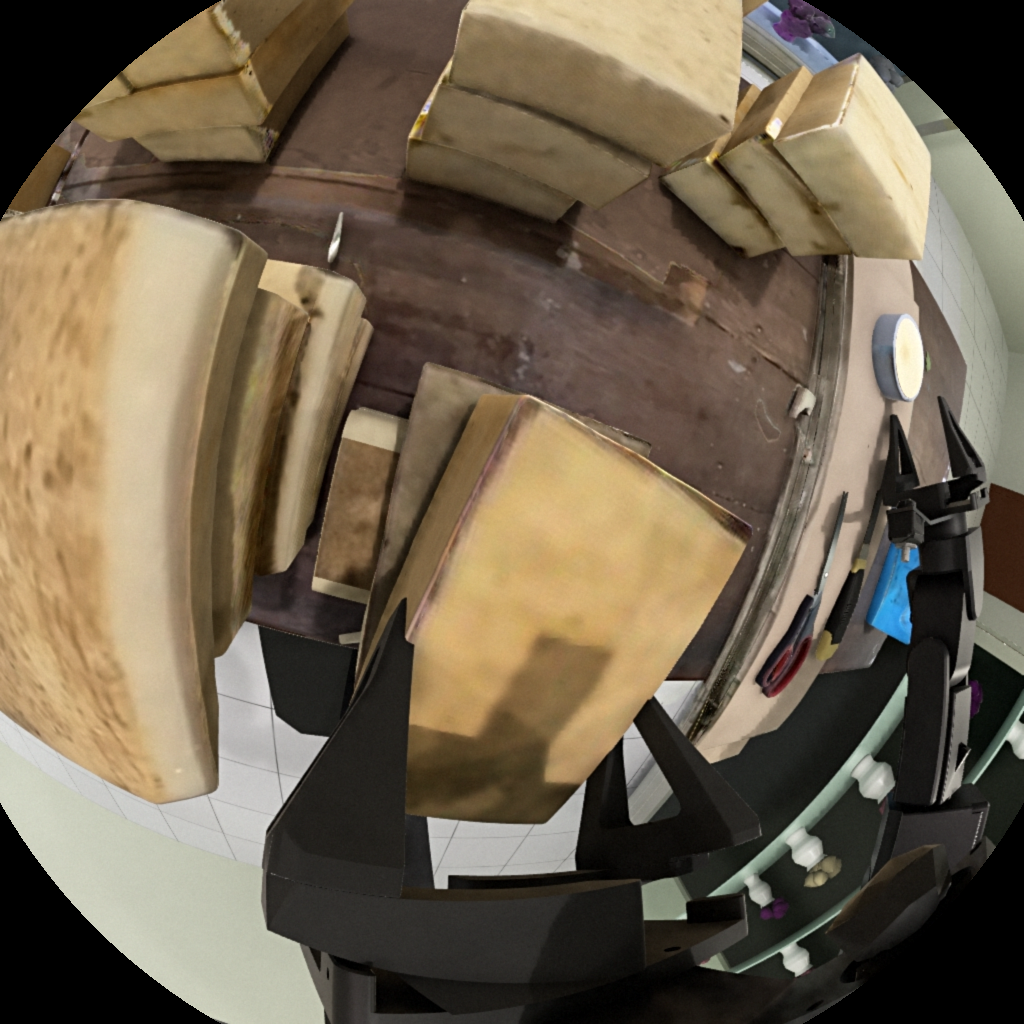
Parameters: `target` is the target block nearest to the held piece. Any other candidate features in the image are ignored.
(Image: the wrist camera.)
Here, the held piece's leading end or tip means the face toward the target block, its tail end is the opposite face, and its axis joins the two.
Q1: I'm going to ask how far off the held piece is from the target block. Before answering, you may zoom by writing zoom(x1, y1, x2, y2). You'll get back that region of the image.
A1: zoom(220, 210, 830, 820)
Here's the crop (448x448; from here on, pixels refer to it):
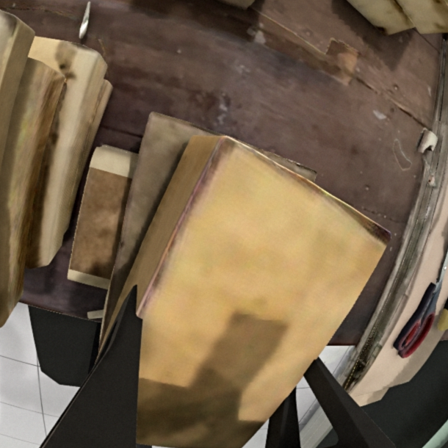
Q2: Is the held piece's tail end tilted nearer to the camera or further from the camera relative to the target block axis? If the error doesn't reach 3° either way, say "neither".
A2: neither
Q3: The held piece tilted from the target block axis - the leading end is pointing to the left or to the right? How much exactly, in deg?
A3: Left, 2°
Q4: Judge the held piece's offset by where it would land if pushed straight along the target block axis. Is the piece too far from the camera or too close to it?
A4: Too far from the camera, by 7.2 mm.
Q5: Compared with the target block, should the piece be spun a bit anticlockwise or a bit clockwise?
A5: anticlockwise
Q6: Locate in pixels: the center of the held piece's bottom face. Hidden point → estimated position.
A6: [208, 293]
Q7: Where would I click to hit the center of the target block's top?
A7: [197, 272]
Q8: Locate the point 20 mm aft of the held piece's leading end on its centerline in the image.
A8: [217, 314]
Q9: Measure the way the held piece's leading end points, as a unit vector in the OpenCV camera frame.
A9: [-0.25, -0.28, 0.93]
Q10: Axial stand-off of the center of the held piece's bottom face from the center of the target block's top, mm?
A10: 12.5 mm
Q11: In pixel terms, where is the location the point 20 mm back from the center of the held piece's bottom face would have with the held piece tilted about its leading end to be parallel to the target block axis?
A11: [216, 315]
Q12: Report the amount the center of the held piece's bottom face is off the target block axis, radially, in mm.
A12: 7.4 mm
